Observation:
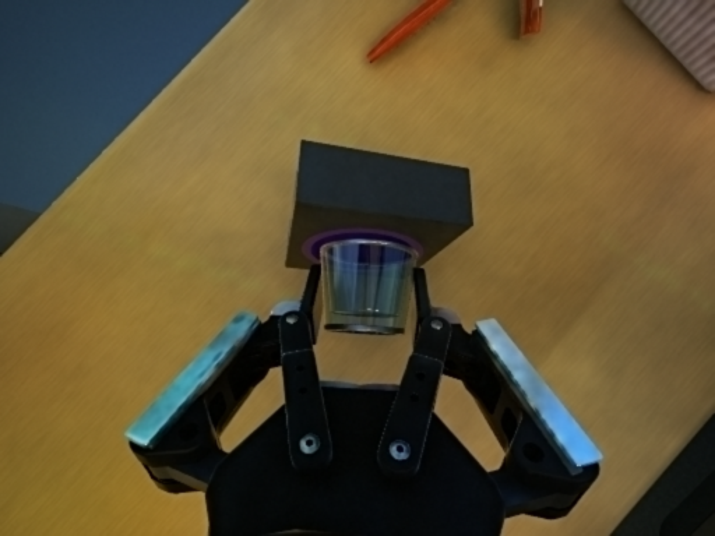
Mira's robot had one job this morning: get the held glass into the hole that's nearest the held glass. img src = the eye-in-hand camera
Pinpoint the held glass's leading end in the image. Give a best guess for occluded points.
[368, 252]

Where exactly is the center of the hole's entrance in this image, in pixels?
[362, 253]

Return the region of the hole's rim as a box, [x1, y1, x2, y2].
[310, 232, 414, 269]

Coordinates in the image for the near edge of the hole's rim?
[362, 232]

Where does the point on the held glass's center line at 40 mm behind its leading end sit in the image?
[364, 332]

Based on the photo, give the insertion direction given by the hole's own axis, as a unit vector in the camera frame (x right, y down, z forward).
[0.03, -0.95, 0.32]

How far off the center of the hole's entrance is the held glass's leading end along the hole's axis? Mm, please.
3.0 mm

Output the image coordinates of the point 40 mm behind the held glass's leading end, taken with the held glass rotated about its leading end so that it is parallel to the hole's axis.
[367, 331]

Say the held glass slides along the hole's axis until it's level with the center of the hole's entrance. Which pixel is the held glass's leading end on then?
[368, 246]

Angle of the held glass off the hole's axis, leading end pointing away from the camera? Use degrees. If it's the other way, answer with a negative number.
-6.9

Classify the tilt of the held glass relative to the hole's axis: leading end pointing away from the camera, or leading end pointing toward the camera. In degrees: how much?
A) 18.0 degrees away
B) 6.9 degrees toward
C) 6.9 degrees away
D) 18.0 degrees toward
B

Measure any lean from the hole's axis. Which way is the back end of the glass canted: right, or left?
It's canted left.

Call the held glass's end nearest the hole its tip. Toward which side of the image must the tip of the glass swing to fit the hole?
Left

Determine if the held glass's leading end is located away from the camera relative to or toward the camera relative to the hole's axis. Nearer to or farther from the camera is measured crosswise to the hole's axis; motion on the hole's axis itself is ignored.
Toward

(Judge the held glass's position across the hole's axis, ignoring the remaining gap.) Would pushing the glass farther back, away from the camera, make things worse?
No
